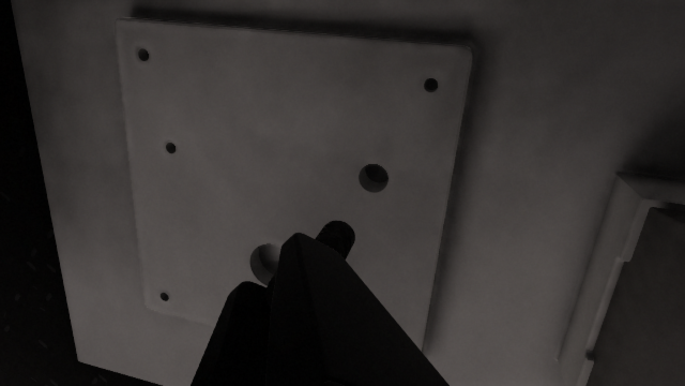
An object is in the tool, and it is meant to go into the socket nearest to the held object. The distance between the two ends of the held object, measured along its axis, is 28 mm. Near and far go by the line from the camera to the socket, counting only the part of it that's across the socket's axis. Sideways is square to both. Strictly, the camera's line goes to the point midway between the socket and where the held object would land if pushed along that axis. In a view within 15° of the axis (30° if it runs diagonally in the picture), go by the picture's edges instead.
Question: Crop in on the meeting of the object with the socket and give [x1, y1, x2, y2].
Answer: [260, 120, 420, 280]
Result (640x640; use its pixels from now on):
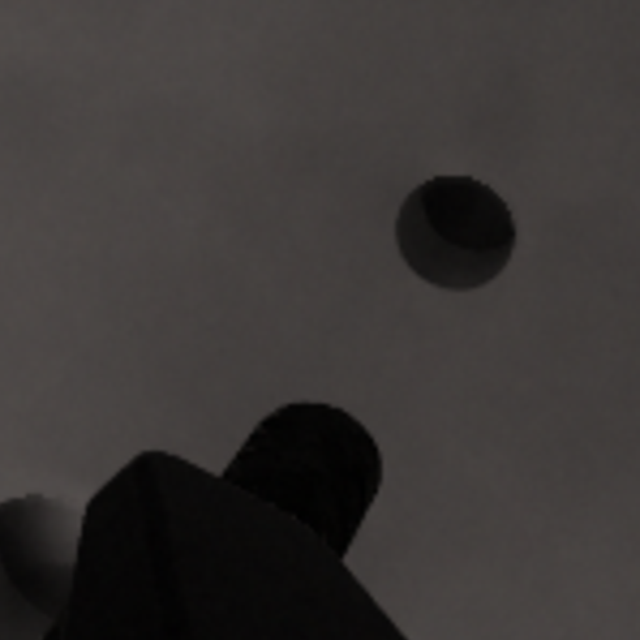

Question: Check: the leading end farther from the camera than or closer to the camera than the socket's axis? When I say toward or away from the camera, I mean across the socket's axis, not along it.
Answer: farther

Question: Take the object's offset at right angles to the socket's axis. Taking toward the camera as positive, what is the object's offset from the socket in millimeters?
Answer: -4.4 mm
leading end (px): [316, 461]
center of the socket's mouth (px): [454, 233]
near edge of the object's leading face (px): [348, 409]
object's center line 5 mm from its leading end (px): [293, 497]
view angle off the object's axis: 29°
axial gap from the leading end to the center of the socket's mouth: 32.9 mm
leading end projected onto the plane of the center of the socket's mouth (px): [427, 280]
